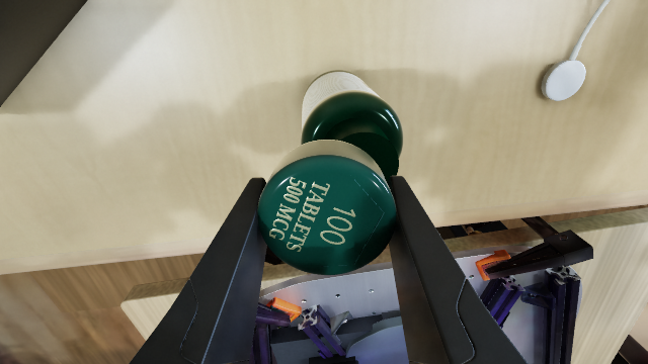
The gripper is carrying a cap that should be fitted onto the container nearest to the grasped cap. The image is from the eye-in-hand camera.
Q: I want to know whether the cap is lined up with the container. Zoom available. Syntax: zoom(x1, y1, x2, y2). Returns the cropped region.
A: zoom(180, 70, 420, 310)
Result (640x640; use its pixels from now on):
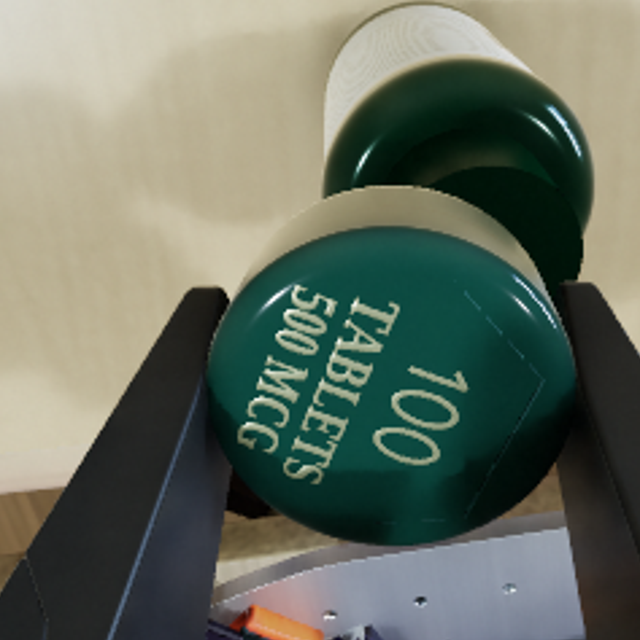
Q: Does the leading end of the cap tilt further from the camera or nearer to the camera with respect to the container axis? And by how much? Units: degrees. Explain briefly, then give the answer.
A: If it were straight, the cap would be seen about 31° from end-on
It's seen about 27° from end-on
Its rear end leans 31 - 27 = 4° nearer to the camera, so its leading end points further from the camera
Final answer: further, 4°
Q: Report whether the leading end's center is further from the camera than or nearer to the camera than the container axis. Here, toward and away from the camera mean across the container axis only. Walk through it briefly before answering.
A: Leading end at (392, 334), container at (483, 261)
Gap along the axis ≈ 22.1 mm
Pushed straight on, it lands at (382, 259)
Its miss has a component of 28.8 px nearer to the camera
Scale that way ≈ 5.82 px/mm
Offset = 28.8 / 5.82 = 4.9 mm
Final answer: nearer
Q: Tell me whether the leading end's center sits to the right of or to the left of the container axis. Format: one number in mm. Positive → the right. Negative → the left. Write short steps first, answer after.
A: Leading end at (392, 334), container at (483, 261)
Gap along the axis ≈ 22.1 mm
Pushed straight on, it lands at (382, 259)
Its miss has a component of 97.5 px to the left
Scale that way ≈ 6.55 px/mm
Offset = 97.5 / 6.55 = 14.9 mm
Final answer: -14.9
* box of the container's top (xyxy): [384, 164, 583, 346]
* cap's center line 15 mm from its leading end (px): (390, 396)
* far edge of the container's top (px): (503, 344)
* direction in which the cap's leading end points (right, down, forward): [0.03, -0.41, 0.91]
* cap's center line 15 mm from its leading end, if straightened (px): (401, 404)
